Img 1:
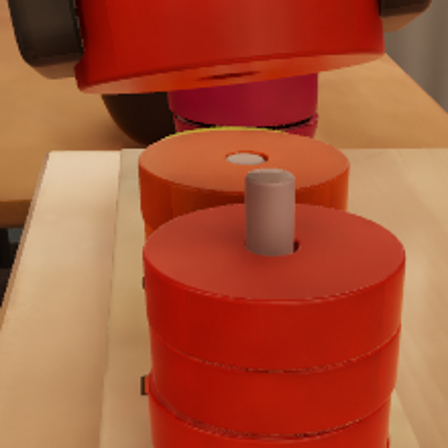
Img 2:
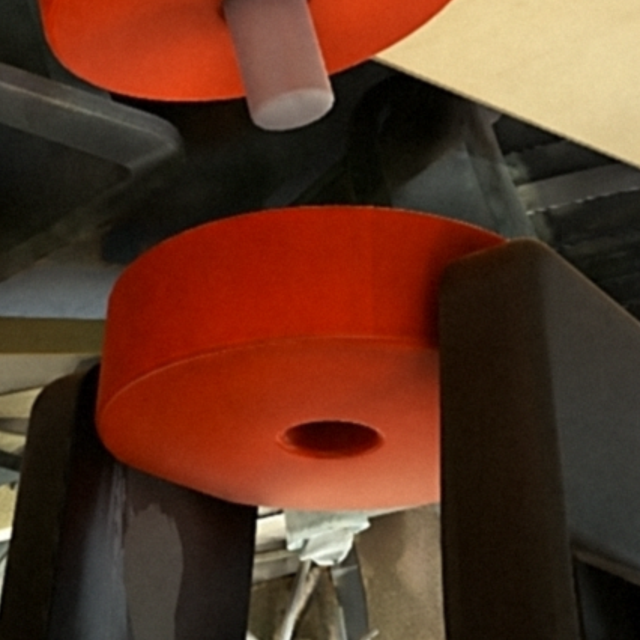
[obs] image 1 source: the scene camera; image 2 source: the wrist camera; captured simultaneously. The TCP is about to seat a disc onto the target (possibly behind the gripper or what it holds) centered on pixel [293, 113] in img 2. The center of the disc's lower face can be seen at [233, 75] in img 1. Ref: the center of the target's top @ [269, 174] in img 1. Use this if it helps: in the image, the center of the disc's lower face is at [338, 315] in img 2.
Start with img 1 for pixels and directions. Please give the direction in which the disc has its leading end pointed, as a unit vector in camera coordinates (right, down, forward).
[0.12, 0.96, 0.27]

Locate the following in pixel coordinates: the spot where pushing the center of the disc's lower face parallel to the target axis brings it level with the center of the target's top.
[235, 192]

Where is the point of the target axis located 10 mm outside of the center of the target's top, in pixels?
[269, 99]

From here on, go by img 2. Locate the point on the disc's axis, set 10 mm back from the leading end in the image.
[337, 434]

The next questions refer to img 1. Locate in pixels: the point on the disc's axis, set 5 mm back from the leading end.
[227, 31]

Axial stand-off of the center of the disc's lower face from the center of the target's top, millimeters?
14.6 mm

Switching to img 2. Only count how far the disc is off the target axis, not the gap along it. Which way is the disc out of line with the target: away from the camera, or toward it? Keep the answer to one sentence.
It is out of line away from the camera.

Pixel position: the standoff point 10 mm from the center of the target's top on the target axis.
[324, 228]

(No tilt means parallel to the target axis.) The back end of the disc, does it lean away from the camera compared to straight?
No

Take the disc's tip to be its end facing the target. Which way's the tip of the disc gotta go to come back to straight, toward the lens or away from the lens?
Toward

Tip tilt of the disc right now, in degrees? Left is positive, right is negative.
-14°

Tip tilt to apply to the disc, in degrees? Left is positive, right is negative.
+14°

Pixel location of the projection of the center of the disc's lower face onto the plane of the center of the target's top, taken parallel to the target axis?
[295, 154]
